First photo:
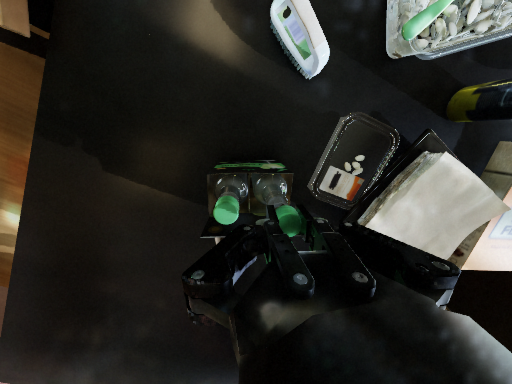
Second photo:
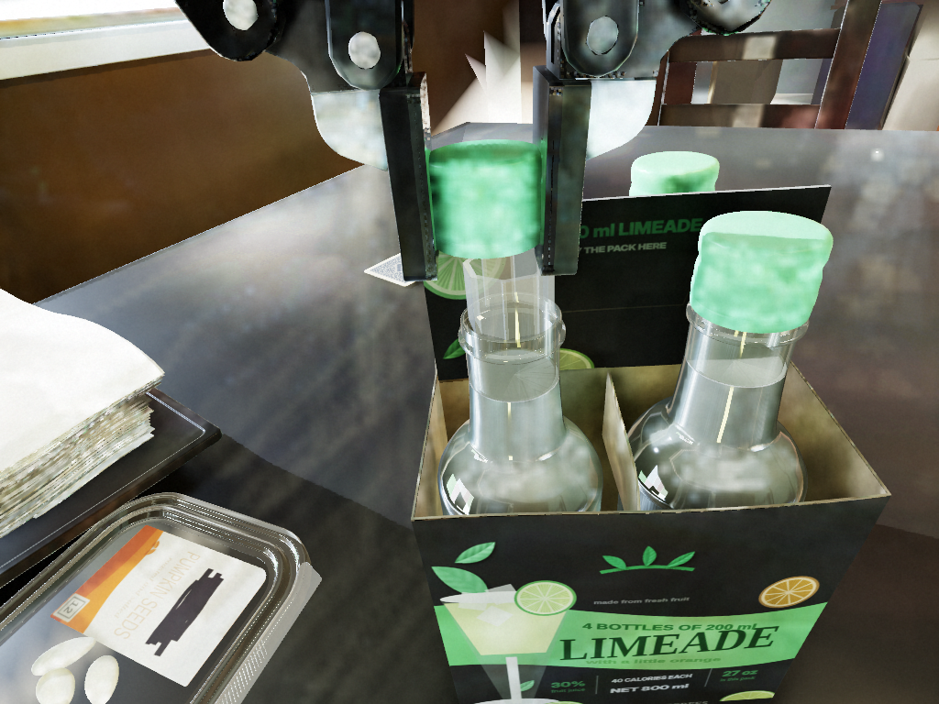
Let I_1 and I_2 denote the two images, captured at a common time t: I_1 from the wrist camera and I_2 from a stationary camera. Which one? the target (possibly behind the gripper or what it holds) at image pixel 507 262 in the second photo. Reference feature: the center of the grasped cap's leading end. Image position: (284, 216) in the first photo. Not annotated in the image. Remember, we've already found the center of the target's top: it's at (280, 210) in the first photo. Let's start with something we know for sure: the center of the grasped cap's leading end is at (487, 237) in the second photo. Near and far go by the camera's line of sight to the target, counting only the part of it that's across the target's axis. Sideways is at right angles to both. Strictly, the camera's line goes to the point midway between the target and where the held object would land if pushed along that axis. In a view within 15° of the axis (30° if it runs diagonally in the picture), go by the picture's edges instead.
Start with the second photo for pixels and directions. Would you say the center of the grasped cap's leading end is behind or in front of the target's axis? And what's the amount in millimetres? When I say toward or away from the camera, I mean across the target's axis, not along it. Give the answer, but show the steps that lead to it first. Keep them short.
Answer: The second photo: leading end at (487, 237), target at (507, 262)
The first photo: leading end at (284, 216), target at (280, 210)
Let g be the gap along the axis, d the offset away from the second photo's camera, and s the offset to the right in the second photo
s ≈ -4.2 mm
In the second photo it looks 5.7 mm out along the axis: 0.91 g + 0.41 d + 0.01 s = 5.7
In the first photo it looks 6.9 mm out along the axis: 0.48 g + 0.79 d - 0.37 s = 6.9
Solving: g = 4.5 mm, d = 4.0 mm
Answer: Behind, 4.0 mm
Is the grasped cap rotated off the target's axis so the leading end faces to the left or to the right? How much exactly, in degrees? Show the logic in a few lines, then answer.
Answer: Leading end at (487, 237)
10 mm back along its center line: (485, 192)
If it were straight, that would be at (484, 193)
The difference has a component of 1.3 px to the right
At about 4.67 px/mm, that's 1.3 / 4.67 = 0.3 mm
Its rear end leans asin(0.3 / 10) = 2° that way, so its leading end points to the left
Answer: Left, 2°
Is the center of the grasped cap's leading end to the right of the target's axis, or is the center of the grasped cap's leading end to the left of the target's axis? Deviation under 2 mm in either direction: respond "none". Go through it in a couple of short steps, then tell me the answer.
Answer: Leading end at (487, 237), target at (507, 262)
Gap along the axis ≈ 4.5 mm
Pushed straight on, it lands at (488, 256)
Its miss has a component of 18.6 px to the left
Scale that way ≈ 4.43 px/mm
Offset = 18.6 / 4.43 = 4.2 mm
Answer: Left
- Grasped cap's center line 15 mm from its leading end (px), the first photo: (288, 224)
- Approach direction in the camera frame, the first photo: [-0.07, -0.34, 0.94]
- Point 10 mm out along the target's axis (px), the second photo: (505, 218)
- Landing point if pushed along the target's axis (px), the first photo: (283, 214)
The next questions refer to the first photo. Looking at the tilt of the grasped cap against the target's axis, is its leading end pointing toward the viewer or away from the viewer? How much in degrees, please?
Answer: 0°
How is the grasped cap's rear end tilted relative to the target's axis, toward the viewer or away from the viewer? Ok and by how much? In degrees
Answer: 0°
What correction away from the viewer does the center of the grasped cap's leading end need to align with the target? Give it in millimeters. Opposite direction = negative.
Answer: -5.4
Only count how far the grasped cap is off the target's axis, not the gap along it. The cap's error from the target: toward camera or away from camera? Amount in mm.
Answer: Away from camera, 5.4 mm.
